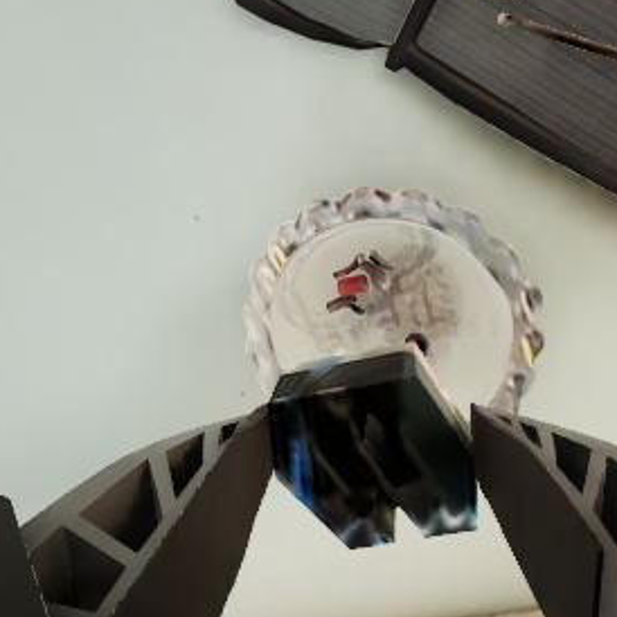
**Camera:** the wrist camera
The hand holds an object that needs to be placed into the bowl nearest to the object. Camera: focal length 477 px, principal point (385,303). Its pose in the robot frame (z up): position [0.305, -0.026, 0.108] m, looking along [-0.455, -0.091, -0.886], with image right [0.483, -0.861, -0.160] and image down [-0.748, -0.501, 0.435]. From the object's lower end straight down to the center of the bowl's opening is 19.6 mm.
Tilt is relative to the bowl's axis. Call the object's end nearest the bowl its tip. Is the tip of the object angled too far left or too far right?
Too far left
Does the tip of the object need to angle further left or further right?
Further right
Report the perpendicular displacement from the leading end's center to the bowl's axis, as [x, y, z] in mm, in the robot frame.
[11.2, 7.5, 0.0]
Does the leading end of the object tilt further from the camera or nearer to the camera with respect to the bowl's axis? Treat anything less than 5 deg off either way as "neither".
Further
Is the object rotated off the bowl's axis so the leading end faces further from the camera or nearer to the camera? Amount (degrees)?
Further, 6.3 deg
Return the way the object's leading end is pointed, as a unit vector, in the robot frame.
[-0.15, 0.13, -0.98]
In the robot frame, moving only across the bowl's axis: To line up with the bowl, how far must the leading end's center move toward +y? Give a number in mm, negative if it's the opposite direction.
7.5
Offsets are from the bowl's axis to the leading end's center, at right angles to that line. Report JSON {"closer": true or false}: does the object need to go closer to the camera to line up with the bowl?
{"closer": true}
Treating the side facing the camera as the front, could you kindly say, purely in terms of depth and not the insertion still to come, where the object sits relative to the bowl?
Behind it
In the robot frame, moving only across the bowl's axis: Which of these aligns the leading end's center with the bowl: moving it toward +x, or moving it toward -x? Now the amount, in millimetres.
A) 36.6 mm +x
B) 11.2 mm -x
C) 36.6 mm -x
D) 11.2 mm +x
D
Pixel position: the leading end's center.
(379,429)
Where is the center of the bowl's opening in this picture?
(386,347)
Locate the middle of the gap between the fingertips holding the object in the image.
(376,443)
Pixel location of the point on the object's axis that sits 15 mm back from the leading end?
(380,468)
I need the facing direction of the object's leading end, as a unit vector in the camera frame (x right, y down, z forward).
[-0.03, -0.38, 0.92]
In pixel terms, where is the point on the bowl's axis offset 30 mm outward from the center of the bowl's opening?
(366,413)
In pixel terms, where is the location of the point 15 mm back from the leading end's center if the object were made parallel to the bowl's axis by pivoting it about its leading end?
(368,471)
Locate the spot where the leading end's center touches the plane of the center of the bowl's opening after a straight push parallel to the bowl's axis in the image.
(390,385)
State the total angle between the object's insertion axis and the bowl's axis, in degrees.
11.6 deg
